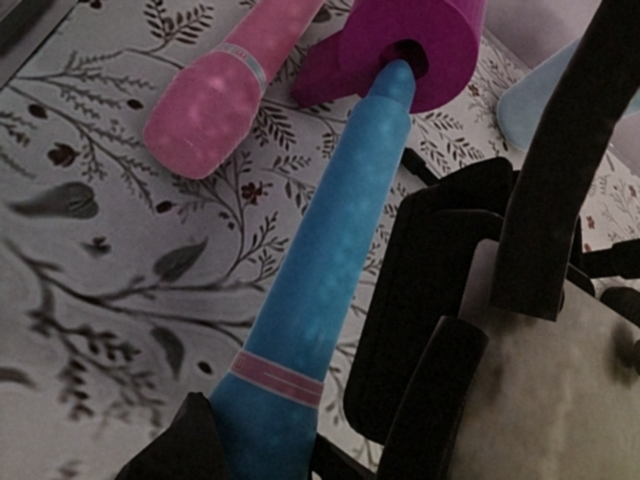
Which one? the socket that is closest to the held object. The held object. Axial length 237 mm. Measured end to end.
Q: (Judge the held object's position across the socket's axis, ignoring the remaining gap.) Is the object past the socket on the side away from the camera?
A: Yes
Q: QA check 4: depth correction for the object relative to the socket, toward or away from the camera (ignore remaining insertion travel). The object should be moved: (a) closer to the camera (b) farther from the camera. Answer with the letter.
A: a
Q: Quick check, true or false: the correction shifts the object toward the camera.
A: True
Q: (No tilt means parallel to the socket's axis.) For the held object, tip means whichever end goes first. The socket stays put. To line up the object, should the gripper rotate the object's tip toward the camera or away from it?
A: Rotate the tip 1.6° away from the camera.
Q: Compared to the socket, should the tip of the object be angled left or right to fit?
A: Left.
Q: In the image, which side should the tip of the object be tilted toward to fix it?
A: Left
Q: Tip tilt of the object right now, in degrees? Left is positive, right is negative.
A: -4.4°
